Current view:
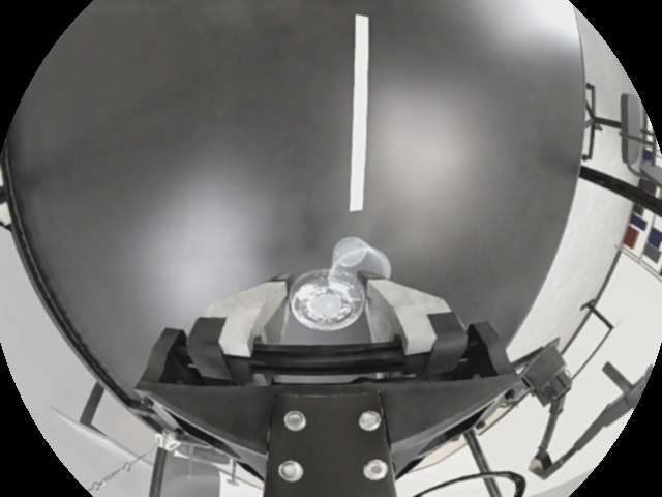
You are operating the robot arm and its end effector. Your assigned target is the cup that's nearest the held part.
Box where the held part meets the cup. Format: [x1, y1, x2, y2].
[250, 180, 490, 420]
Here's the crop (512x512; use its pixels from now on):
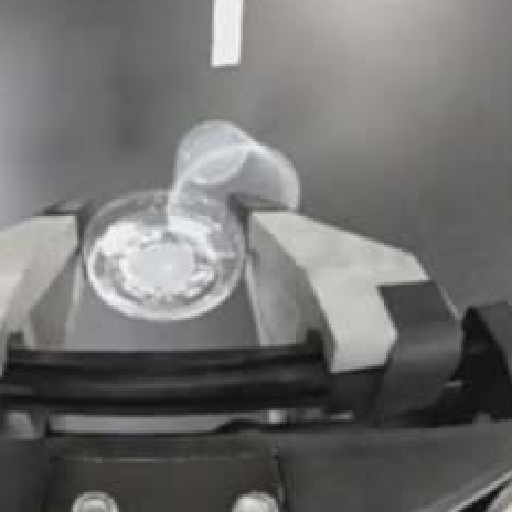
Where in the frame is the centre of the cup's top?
[235, 206]
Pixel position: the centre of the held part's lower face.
[164, 254]
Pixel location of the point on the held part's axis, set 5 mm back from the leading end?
[164, 266]
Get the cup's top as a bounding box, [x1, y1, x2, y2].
[166, 144, 300, 259]
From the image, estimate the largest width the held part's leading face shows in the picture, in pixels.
162 px
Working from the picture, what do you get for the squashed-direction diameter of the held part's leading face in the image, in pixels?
120 px
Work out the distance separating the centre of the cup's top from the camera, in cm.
16.1 cm
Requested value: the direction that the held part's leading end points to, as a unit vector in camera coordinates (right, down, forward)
[-0.02, -0.51, 0.86]
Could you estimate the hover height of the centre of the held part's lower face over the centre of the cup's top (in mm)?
15.3 mm
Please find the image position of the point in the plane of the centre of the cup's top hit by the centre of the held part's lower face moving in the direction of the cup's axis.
[158, 223]
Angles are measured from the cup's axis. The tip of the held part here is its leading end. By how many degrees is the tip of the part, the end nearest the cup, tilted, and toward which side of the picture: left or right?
7° to the right
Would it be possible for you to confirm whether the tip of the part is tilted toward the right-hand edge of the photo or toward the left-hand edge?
It is tilted toward the right-hand edge.
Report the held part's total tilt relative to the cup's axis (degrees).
7 degrees
